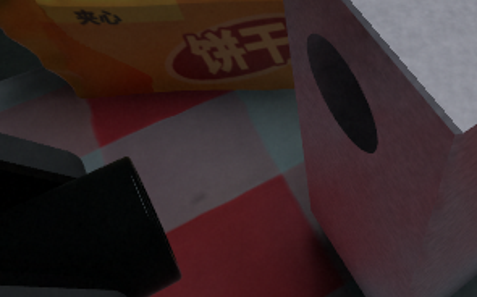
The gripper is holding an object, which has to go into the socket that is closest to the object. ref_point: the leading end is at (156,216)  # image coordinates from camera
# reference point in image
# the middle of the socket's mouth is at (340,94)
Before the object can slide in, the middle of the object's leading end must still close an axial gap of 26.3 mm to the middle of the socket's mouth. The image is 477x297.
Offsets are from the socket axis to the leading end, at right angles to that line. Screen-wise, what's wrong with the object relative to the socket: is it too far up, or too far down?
It's too far down on the screen.

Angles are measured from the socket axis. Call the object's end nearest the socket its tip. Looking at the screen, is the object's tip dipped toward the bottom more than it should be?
Yes

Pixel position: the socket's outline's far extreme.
(325,103)

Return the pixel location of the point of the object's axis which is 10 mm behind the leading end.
(59,263)

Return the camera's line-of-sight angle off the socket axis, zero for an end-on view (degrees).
74

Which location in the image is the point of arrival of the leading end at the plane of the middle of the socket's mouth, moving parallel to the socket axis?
(346,112)
